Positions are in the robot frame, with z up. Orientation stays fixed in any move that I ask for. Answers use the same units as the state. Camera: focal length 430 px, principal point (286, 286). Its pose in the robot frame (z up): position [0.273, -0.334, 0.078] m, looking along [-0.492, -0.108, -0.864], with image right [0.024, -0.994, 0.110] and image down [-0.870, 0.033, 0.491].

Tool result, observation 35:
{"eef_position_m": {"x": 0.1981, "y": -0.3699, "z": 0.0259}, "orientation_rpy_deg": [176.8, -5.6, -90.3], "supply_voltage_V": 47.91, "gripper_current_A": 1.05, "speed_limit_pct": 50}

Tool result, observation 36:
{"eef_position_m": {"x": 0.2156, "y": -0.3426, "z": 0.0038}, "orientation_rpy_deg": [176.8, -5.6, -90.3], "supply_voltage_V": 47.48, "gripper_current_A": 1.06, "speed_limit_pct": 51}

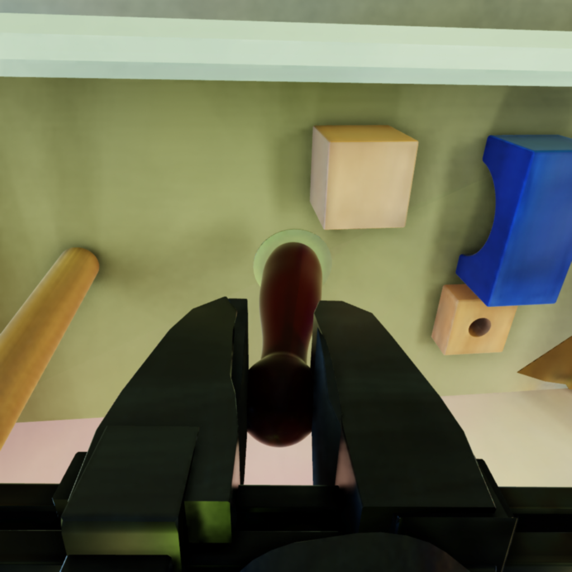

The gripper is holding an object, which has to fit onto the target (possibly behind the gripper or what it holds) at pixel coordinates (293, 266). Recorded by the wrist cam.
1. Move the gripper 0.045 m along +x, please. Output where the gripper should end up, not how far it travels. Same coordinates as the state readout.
{"x": 0.2606, "y": -0.3426, "z": 0.0038}

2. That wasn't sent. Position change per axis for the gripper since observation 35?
{"x": 0.0175, "y": 0.0273, "z": -0.0221}

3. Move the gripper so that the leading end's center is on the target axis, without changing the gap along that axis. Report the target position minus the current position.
{"x": -0.0192, "y": -0.0049, "z": 0.0000}
